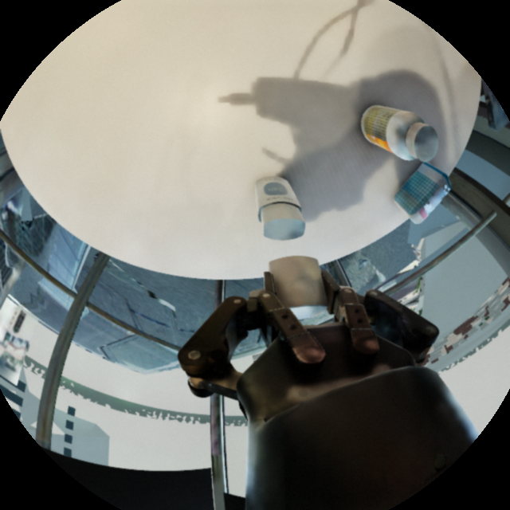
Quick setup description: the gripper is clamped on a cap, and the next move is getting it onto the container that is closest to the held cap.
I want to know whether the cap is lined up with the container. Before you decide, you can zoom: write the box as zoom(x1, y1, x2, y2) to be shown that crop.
zoom(200, 190, 340, 330)
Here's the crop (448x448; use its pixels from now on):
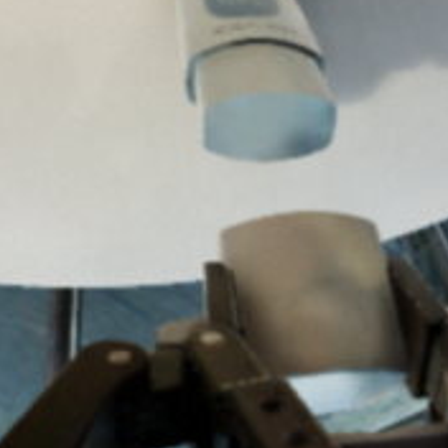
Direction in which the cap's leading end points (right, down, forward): [-0.03, -0.79, 0.61]
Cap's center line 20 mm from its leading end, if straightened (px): (310, 299)
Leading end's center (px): (296, 243)
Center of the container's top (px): (270, 128)

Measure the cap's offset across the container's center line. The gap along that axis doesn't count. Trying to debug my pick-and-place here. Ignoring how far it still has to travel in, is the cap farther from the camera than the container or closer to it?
Farther

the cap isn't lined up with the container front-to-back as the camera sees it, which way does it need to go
forward, toward the camera
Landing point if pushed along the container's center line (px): (280, 179)
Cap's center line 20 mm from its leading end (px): (306, 305)
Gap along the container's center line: 27.4 mm

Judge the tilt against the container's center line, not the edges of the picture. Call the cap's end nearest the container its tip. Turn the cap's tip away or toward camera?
away

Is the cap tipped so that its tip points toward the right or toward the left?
Its tip points toward the right.

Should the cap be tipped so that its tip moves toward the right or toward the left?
Its tip should move toward the left.
